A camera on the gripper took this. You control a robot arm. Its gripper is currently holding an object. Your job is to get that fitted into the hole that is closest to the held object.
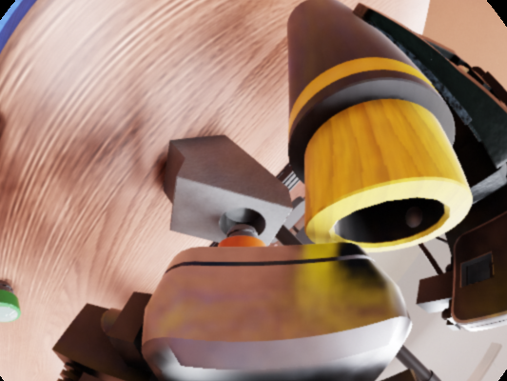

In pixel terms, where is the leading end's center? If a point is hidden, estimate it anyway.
(242, 231)

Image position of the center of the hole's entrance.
(242, 225)

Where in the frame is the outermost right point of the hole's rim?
(265, 225)

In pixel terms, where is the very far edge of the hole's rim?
(241, 239)

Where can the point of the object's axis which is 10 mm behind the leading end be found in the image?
(242, 243)

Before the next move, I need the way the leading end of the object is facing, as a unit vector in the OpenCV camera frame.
[-0.01, -0.74, 0.67]

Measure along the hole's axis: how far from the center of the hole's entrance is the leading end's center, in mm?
5.7 mm

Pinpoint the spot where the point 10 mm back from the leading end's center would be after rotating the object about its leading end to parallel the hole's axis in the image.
(242, 242)

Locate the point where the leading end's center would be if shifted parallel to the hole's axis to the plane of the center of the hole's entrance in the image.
(242, 225)

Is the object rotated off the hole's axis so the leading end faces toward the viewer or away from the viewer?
toward

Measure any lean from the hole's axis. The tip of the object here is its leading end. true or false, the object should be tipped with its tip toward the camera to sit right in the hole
false

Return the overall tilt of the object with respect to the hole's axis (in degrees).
8 degrees
